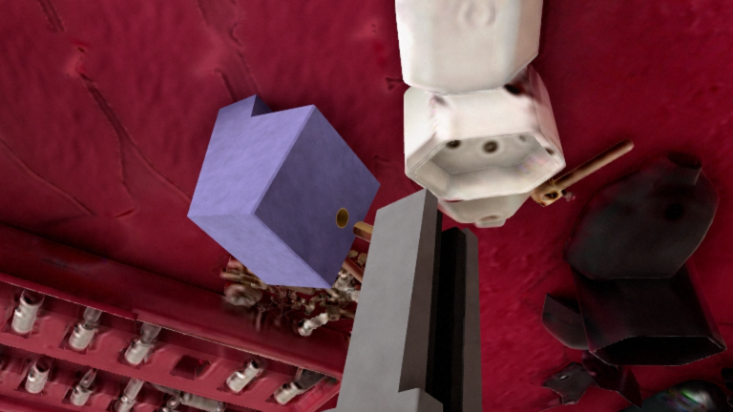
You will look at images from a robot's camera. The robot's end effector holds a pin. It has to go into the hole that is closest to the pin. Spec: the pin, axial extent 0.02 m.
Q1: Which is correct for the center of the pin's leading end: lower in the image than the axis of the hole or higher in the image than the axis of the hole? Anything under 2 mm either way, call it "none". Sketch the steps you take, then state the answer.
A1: Leading end at (356, 227), hole at (342, 218)
Gap along the axis ≈ 6.9 mm
Pushed straight in, it lands at (336, 228)
Its miss has a component of 9.9 px toward the bottom of the picture
Scale that way ≈ 3.99 px/mm
Offset = 9.9 / 3.99 = 2.5 mm
So: lower
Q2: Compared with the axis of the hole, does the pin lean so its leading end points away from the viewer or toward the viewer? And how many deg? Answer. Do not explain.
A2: away, 13°
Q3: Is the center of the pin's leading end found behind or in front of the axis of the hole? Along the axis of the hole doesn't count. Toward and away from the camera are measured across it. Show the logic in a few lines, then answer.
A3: Leading end at (356, 227), hole at (342, 218)
Gap along the axis ≈ 6.9 mm
Pushed straight in, it lands at (336, 228)
Its miss has a component of 6.3 px toward the viewer
Scale that way ≈ 2.74 px/mm
Offset = 6.3 / 2.74 = 2.3 mm
So: in front
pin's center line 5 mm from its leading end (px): (368, 233)
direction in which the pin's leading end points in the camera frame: [-0.57, -0.24, 0.79]
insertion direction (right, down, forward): [-0.75, 0.04, 0.65]
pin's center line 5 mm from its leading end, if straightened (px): (372, 227)
